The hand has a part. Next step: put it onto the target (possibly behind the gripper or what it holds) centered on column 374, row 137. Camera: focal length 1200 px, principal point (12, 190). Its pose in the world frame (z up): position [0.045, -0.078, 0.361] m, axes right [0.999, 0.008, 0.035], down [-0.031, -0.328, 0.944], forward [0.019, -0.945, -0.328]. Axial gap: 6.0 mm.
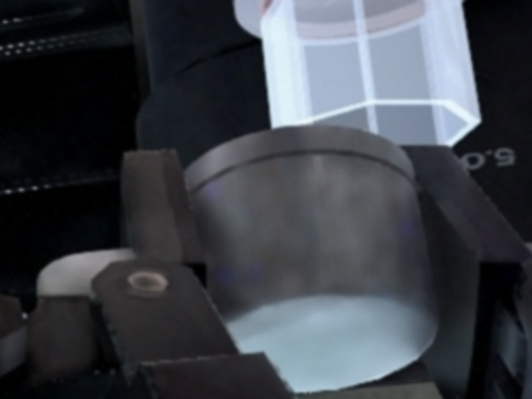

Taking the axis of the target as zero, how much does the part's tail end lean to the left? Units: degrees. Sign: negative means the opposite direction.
-2
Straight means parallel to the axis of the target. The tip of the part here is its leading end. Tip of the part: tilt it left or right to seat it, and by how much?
Right by 2°
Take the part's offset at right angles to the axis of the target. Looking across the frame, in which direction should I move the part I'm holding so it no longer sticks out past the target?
To the right.
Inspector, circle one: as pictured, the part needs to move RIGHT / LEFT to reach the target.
Right
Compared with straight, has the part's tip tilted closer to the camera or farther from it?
Farther from the camera.
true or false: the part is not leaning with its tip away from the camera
false
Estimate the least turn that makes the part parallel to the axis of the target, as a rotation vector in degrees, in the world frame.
[14, 2, 0]
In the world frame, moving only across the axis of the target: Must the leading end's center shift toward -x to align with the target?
No
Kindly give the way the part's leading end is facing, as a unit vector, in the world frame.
[0.03, -0.25, -0.97]
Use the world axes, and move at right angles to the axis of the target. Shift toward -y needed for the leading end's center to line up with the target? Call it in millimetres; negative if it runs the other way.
-2.9
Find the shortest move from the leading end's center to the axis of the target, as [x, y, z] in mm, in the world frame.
[11.4, 2.9, 0.0]
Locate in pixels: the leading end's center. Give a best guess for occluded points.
(289, 189)
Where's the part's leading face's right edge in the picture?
(413, 170)
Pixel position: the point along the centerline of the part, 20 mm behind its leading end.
(310, 322)
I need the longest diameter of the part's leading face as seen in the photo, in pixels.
243 px
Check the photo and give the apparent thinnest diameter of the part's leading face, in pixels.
126 px
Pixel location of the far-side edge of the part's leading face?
(301, 247)
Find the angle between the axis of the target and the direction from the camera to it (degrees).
70°
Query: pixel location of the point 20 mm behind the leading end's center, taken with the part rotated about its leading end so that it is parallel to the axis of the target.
(306, 335)
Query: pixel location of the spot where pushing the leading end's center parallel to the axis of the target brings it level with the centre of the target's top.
(284, 147)
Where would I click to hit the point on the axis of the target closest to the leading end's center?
(380, 179)
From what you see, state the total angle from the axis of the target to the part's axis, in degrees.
14°
